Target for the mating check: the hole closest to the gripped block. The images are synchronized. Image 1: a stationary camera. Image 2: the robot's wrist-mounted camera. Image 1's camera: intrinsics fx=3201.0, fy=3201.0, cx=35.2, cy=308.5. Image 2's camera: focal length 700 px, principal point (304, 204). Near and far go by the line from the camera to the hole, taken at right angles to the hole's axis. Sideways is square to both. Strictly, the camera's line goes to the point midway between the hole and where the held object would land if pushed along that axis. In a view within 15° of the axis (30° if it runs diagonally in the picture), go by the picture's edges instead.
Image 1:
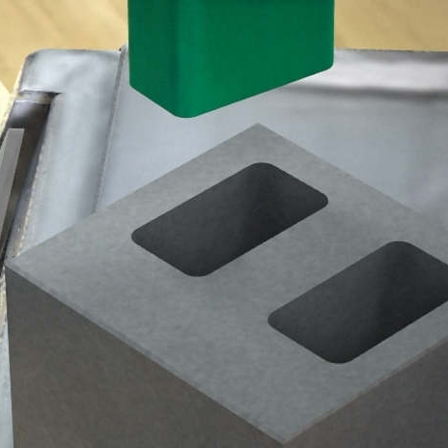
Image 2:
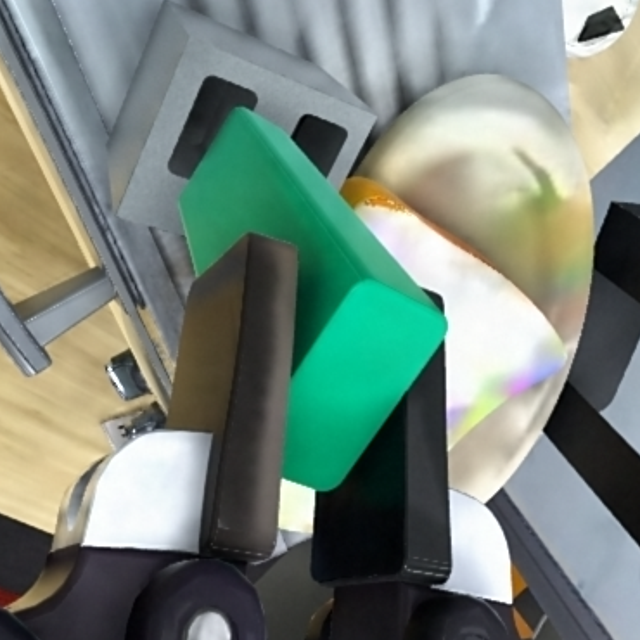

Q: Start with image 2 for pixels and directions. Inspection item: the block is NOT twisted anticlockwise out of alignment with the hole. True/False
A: True
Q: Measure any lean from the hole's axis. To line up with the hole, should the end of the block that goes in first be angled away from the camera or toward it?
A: toward
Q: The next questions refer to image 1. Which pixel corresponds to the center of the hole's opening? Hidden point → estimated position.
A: (230, 218)
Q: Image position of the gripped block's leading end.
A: (231, 74)
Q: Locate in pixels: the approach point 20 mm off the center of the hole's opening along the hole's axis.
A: (230, 108)
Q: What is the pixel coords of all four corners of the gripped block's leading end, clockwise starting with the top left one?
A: (122, 83), (278, 28), (340, 66), (182, 122)
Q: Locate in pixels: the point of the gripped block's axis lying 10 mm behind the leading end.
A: (231, 14)
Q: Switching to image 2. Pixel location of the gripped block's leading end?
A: (232, 169)
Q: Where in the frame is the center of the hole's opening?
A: (212, 132)
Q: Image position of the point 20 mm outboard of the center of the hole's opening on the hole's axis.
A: (226, 160)
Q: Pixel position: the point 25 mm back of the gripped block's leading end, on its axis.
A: (251, 206)
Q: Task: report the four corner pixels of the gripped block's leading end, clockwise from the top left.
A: (236, 102), (289, 133), (228, 232), (173, 205)
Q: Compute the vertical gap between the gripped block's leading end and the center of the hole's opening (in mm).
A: 26.1
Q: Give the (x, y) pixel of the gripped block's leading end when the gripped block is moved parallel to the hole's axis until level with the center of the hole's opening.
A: (213, 132)
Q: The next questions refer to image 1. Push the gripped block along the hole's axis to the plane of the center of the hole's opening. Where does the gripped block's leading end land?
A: (231, 218)
